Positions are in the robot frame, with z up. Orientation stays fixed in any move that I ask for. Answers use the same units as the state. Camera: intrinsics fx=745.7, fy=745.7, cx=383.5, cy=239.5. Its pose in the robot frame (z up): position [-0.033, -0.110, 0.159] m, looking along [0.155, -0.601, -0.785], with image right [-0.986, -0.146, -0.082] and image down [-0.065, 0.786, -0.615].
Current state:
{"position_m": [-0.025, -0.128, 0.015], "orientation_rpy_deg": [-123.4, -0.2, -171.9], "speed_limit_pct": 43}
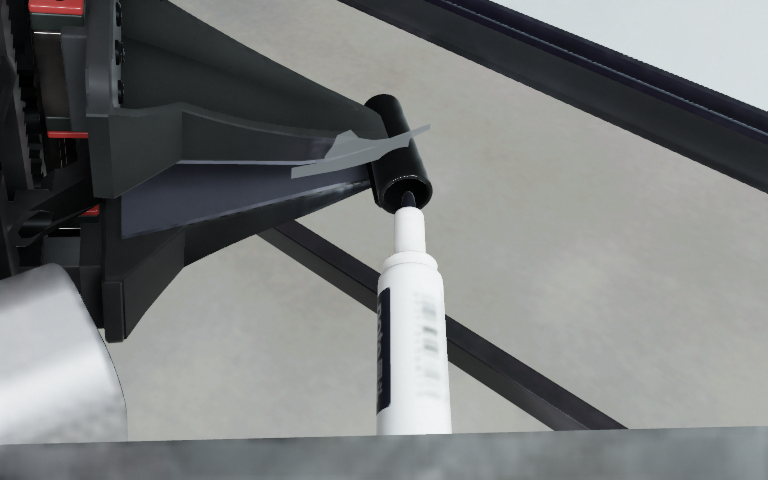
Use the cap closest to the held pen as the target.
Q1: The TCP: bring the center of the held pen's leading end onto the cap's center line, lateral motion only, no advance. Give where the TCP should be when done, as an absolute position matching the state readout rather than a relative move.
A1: [-0.025, -0.128, 0.011]
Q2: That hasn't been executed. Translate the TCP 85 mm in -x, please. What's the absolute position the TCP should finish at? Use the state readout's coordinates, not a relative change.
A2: [-0.110, -0.128, 0.015]
